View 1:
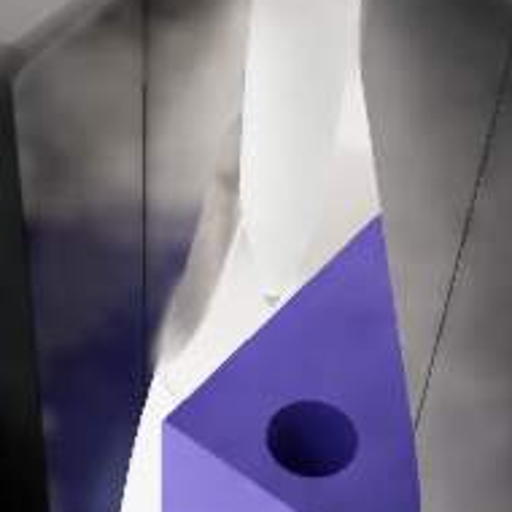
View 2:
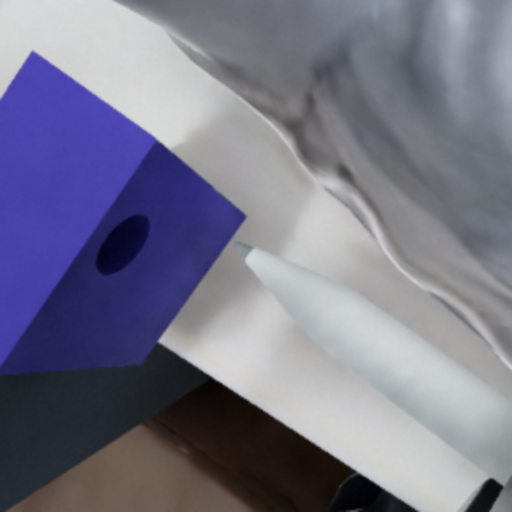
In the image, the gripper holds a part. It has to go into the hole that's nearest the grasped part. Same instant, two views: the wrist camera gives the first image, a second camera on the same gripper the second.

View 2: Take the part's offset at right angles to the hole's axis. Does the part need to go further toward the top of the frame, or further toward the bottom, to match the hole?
Further toward the bottom

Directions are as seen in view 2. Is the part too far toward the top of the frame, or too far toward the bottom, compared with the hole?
Too far toward the top

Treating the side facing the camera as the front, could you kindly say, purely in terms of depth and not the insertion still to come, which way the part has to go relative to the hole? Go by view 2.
Toward the front

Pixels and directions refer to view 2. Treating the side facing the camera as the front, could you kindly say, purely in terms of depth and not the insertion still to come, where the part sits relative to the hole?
Behind it

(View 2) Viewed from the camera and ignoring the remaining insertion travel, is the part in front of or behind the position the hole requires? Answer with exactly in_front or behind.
behind
